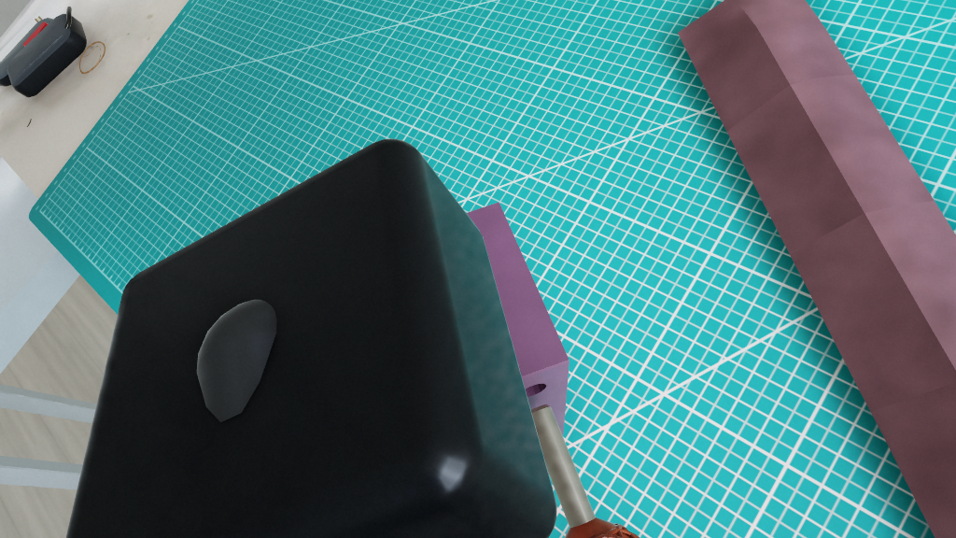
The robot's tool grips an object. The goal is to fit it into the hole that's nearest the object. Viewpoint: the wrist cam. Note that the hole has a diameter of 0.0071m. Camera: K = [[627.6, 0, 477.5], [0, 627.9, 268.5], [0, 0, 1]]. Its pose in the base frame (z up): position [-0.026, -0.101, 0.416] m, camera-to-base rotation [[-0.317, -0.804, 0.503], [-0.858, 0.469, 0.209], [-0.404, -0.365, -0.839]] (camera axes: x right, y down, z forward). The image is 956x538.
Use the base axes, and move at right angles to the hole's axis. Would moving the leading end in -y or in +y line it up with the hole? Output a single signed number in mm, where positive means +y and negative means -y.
-1.4

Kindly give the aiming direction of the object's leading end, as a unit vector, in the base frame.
[0.98, -0.05, 0.21]

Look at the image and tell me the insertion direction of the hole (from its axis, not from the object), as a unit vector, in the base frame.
[1.00, 0.00, 0.00]

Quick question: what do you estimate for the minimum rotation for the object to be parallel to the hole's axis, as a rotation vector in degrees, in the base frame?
[0, 12, 3]

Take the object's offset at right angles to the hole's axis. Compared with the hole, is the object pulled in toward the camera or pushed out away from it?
Pushed out

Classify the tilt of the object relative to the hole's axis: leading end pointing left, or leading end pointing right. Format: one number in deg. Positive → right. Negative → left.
0

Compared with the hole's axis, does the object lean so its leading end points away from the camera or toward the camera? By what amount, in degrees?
Toward, 13 degrees

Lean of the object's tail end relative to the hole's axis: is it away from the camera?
Yes

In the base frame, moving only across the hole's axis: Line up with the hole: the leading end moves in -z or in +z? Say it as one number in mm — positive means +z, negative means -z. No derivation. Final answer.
3.0
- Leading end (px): (537, 407)
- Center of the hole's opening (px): (532, 390)
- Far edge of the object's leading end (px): (537, 408)
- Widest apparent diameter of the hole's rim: 29 px
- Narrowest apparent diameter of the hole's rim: 9 px
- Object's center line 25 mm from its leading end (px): (576, 507)
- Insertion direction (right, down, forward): [-0.32, -0.80, 0.50]
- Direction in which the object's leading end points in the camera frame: [-0.35, -0.89, 0.30]
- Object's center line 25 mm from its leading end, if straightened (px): (576, 507)
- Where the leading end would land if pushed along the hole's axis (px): (532, 395)
